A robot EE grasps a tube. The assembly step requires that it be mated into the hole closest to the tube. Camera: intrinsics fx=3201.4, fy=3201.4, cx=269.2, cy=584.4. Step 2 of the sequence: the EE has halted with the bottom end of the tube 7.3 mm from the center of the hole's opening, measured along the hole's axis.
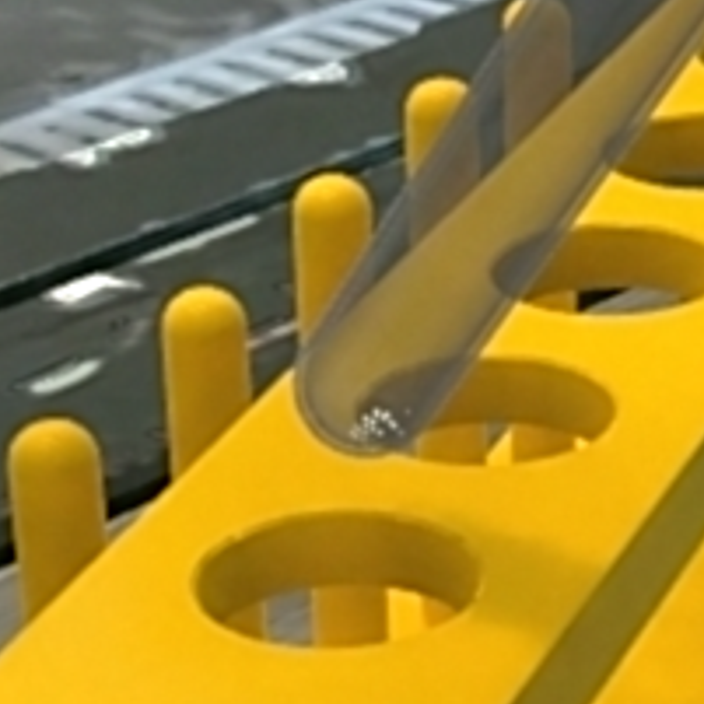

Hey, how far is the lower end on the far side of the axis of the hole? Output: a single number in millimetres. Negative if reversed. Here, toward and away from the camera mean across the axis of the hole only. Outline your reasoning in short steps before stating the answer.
Lower end at (334, 430), hole at (337, 576)
Gap along the axis ≈ 7.3 mm
Pushed straight in, it lands at (338, 515)
Its miss has a component of 61.2 px away from the camera
Scale that way ≈ 5.92 px/mm
Offset = 61.2 / 5.92 = 10.3 mm
Answer: 10.3
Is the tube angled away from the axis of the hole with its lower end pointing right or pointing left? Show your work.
Lower end at (334, 430)
30 mm back along its center line: (517, 162)
If it were straight, that would be at (316, 60)
The difference has a component of 193.0 px right
At about 13.85 px/mm, that's 193.0 / 13.85 = 13.9 mm
Its rear end leans asin(13.9 / 30) = 28° that way, so its lower end points left
Answer: left
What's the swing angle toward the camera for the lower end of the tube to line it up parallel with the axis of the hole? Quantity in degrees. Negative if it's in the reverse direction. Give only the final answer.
21
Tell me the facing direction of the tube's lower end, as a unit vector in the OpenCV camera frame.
[-0.42, 0.61, 0.68]
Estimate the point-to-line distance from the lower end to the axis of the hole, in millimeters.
10.3
